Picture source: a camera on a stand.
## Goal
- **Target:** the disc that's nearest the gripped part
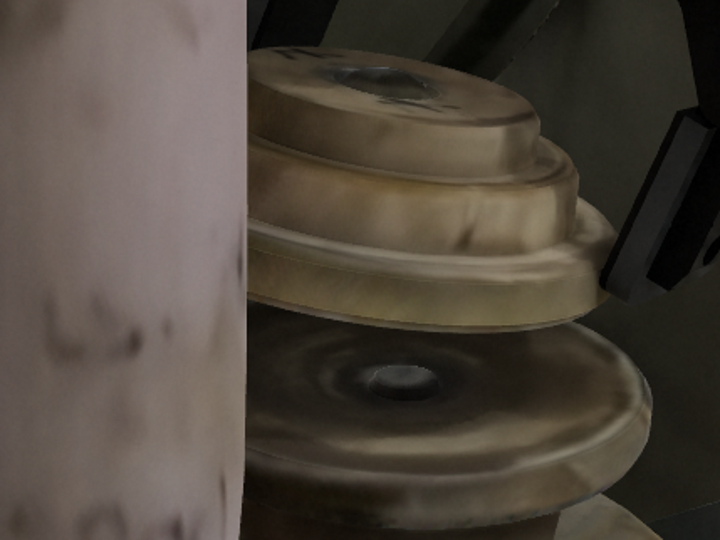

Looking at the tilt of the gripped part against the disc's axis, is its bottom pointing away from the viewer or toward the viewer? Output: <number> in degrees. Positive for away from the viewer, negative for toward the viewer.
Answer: -3

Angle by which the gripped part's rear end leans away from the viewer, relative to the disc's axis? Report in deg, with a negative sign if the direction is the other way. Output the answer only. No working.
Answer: 3

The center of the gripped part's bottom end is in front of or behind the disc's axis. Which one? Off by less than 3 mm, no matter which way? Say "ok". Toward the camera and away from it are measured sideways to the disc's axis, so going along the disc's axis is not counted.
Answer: Behind

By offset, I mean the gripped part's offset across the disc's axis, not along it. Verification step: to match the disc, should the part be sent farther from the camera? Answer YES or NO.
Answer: NO

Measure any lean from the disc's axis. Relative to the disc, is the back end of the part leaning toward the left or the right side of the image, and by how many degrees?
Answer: Toward the right side, 6 degrees

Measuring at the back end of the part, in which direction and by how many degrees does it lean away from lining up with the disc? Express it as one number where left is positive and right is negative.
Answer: -6°
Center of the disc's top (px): (406, 371)
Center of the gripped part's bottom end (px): (363, 247)
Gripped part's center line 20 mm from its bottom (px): (379, 145)
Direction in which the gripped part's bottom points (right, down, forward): [-0.17, 0.93, 0.32]
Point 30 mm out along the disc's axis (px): (413, 222)
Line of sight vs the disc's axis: 68 degrees
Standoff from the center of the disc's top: 22.3 mm
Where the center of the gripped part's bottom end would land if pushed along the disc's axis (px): (359, 355)
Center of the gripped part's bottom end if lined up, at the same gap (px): (411, 261)
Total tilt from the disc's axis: 7 degrees
